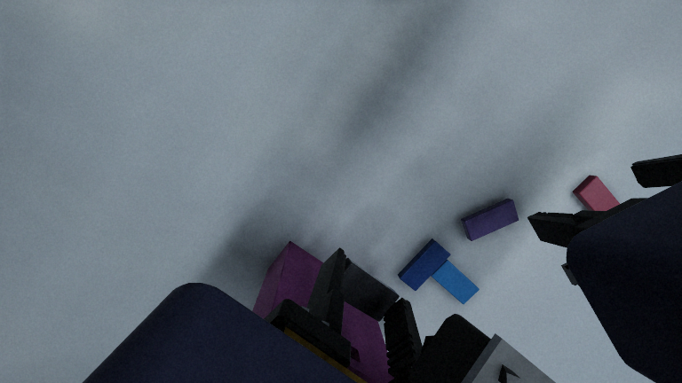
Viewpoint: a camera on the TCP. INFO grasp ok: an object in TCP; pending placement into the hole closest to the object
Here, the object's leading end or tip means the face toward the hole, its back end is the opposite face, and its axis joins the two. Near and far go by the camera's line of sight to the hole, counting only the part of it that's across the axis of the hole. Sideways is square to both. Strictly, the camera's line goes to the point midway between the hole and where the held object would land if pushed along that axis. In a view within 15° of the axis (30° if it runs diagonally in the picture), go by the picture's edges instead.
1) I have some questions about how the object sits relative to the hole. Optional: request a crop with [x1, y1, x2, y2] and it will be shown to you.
[240, 213, 410, 383]
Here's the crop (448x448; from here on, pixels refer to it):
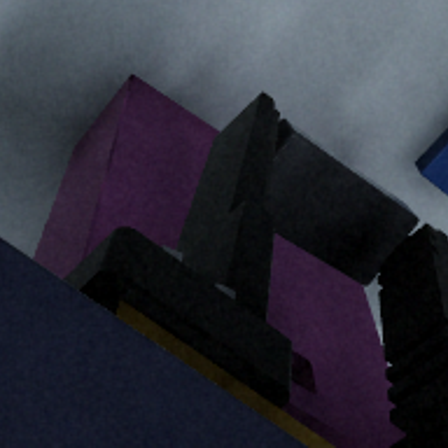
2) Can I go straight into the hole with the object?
Not yet. Swing the object's back end 9 degrees towards the camera, pivoting on its leading end. Roll it 13 degrees clockwise, as seen from its back end. Shift the object 15 mm towards the camera. Then push it straight in.
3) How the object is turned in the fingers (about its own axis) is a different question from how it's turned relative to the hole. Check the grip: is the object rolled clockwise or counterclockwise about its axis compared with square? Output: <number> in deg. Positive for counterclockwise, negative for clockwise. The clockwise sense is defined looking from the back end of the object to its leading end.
15
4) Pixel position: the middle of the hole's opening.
[226, 326]
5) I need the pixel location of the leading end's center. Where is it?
[297, 241]
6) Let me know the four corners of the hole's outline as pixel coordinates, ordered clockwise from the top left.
[135, 256], [311, 361], [317, 395], [131, 286]
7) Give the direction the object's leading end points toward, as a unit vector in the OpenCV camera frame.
[-0.64, 0.77, -0.04]
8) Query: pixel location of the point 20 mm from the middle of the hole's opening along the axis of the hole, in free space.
[289, 252]
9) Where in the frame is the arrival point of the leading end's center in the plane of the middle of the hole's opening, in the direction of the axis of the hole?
[251, 295]
